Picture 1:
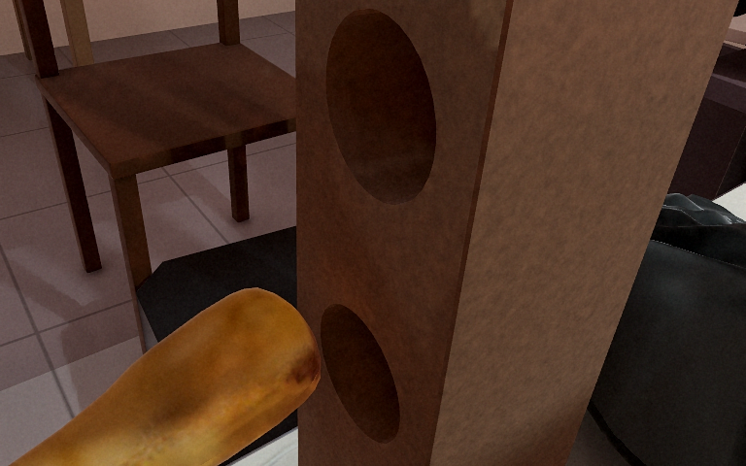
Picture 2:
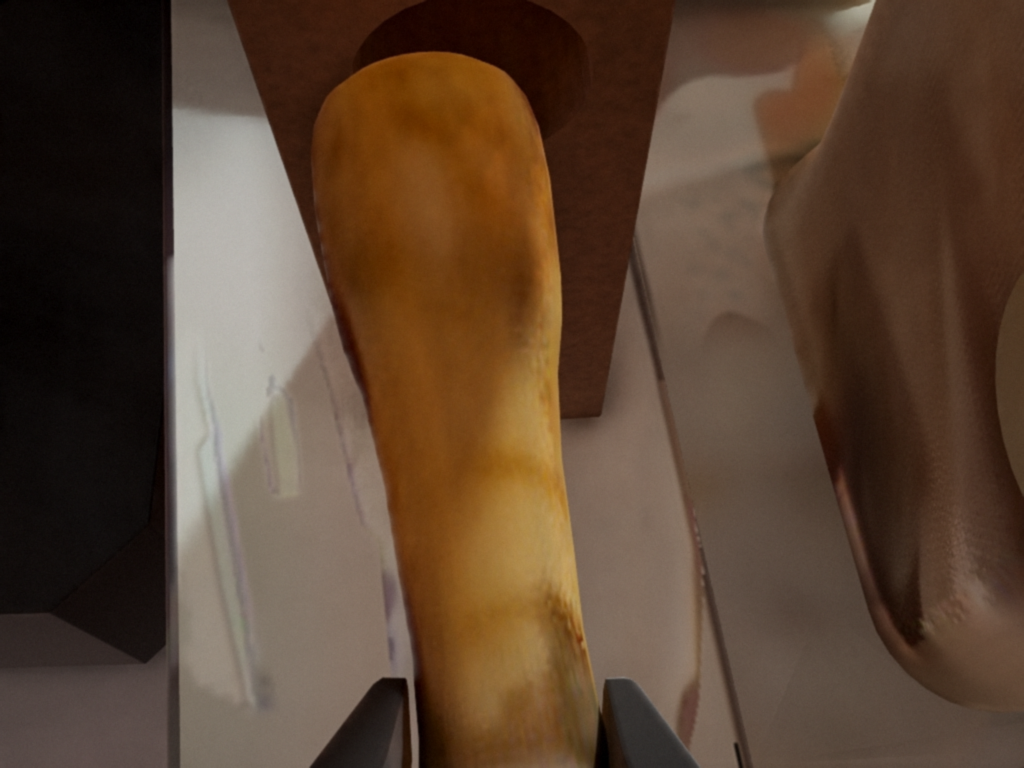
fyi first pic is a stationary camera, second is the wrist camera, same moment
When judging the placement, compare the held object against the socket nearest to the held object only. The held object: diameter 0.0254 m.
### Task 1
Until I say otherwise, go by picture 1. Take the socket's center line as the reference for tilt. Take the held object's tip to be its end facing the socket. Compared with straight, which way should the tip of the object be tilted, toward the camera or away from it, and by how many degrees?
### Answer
Away from the camera, 10°
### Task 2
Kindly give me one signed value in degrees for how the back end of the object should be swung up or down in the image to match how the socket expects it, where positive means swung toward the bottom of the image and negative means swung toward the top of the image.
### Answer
-14°
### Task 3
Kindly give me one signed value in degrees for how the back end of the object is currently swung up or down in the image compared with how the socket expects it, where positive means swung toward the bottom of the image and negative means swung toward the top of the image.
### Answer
+14°
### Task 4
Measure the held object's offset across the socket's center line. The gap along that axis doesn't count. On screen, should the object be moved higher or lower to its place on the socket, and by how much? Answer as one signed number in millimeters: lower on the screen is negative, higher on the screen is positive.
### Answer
-13 mm
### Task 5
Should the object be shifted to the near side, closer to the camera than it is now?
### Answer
No
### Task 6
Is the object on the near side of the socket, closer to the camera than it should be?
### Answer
Yes
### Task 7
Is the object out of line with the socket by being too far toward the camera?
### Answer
Yes
